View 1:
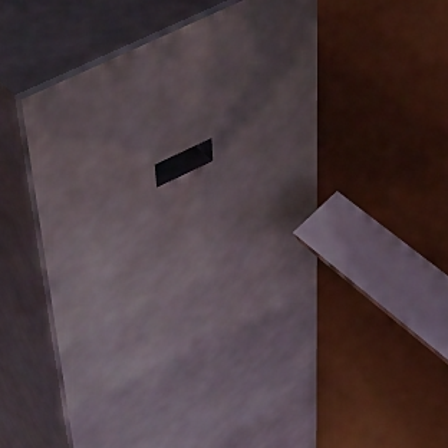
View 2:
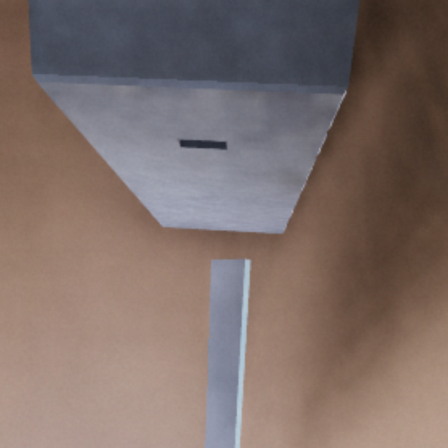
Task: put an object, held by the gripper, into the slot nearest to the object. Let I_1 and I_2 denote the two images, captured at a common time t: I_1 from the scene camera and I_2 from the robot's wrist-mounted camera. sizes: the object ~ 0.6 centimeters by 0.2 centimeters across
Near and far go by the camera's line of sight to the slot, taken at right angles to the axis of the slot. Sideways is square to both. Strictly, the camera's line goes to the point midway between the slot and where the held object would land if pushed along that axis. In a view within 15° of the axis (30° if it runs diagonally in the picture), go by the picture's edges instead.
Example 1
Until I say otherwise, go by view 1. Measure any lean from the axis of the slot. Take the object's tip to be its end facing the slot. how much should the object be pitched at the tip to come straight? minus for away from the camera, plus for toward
-2°
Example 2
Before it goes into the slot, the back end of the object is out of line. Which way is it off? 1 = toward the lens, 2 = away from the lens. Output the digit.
2
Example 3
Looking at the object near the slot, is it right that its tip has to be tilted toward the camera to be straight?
No
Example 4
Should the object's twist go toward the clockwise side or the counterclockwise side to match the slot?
clockwise
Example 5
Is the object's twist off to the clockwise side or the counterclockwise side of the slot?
counterclockwise
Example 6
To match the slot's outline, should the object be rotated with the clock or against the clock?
with
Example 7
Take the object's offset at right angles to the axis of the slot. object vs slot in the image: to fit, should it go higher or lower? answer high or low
low
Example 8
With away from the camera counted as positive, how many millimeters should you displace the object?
-3 mm
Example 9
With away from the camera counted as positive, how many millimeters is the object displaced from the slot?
3 mm
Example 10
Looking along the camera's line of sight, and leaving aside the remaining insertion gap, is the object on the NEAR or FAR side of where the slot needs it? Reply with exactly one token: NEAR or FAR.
FAR
